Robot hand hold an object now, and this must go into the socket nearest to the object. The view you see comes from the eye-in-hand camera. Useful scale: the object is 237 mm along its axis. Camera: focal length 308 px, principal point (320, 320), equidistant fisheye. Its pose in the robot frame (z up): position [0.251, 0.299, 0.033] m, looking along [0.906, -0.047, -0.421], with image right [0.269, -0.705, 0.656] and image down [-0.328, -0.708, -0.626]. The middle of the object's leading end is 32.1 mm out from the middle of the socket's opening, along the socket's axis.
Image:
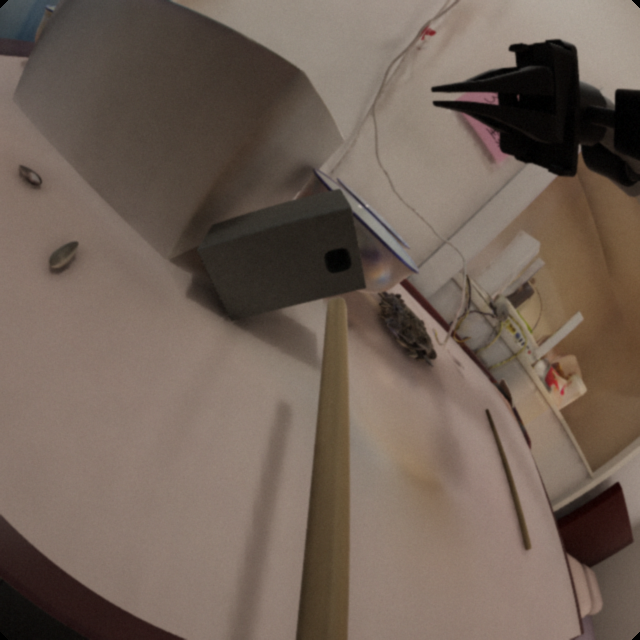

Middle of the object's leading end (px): (337, 304)
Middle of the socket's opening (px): (338, 260)
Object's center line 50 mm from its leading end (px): (334, 401)
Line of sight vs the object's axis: 27.1 degrees
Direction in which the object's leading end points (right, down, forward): [0.06, -0.50, 0.86]
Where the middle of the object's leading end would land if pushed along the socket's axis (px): (328, 264)
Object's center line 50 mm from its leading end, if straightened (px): (361, 418)
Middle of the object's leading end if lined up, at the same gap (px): (349, 300)
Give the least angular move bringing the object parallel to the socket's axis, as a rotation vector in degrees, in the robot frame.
[0, -1, 12]
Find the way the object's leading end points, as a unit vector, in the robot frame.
[0.96, 0.27, -0.01]
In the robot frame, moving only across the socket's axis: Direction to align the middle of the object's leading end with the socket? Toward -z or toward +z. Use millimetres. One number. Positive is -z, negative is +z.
-4.2
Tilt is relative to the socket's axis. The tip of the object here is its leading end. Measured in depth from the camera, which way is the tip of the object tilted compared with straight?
Away from the camera
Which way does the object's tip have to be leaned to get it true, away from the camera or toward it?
Toward
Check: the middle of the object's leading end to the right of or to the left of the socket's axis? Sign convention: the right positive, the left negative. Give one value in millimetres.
-4.8
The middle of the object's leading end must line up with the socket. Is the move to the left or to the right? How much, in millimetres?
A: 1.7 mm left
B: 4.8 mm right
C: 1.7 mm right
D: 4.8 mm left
B
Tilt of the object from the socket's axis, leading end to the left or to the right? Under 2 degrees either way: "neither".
Right
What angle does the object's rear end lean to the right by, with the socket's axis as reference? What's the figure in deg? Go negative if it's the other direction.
-6.0
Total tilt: 11.6 degrees
